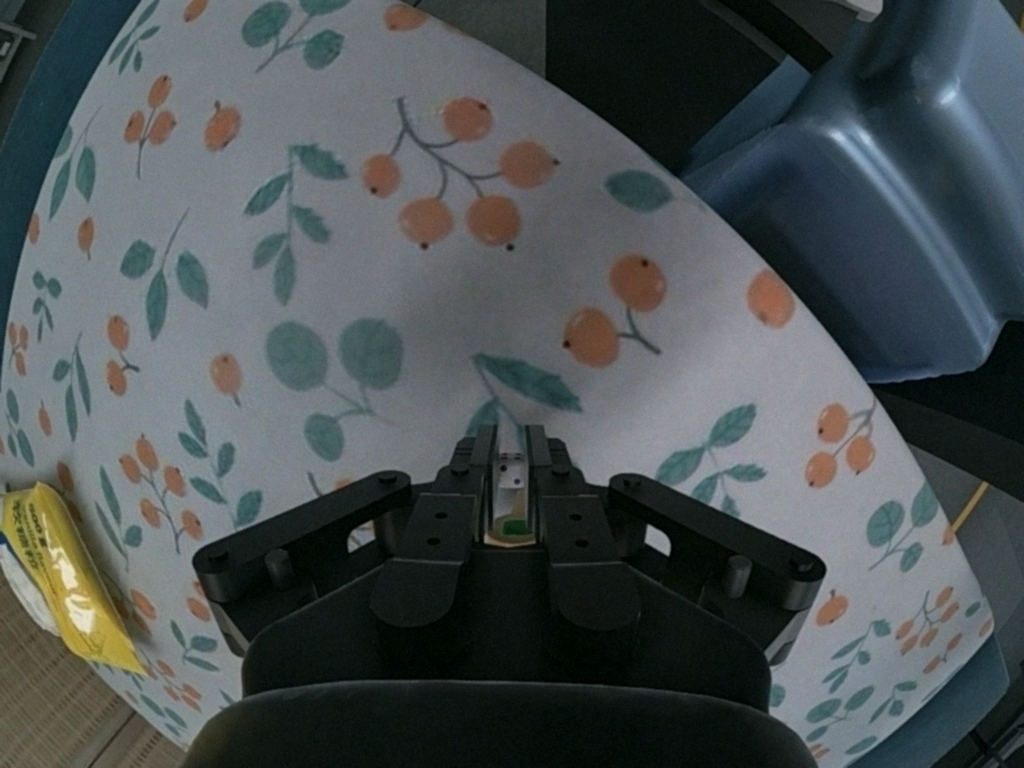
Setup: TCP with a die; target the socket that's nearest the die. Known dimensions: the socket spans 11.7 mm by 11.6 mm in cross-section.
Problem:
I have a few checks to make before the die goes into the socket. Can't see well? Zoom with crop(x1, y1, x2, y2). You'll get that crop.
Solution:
crop(440, 420, 580, 560)
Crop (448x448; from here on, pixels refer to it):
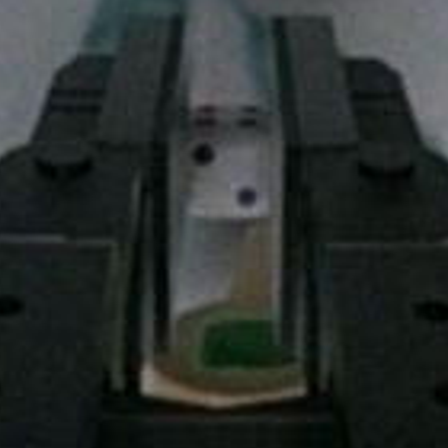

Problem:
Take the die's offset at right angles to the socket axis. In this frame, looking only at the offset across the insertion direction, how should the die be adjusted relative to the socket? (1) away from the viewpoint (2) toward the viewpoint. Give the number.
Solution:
2

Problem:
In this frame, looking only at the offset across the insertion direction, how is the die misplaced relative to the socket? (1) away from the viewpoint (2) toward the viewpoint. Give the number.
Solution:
1

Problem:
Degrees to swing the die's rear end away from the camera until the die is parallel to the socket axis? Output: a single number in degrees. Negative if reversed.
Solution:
-3.3

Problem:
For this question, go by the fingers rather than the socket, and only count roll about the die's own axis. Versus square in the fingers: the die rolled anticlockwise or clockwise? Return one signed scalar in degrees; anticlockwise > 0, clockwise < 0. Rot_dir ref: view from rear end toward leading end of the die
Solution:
-1.9

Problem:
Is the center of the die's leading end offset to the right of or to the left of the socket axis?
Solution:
left

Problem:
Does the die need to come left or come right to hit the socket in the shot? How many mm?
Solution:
Right, 1.5 mm

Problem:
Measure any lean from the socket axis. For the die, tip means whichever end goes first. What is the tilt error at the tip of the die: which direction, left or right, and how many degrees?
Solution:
Left, 4.7°

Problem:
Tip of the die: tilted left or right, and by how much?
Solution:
Left by 4.7°
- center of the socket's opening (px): (251, 343)
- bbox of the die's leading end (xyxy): [177, 188, 273, 223]
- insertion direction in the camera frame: [0.07, 0.98, 0.19]
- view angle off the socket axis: 60.5°
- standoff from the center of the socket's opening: 15.8 mm
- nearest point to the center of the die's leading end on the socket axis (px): (241, 221)
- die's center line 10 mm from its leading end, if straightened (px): (220, 125)
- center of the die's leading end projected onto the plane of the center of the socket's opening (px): (237, 324)
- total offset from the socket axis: 5.0 mm
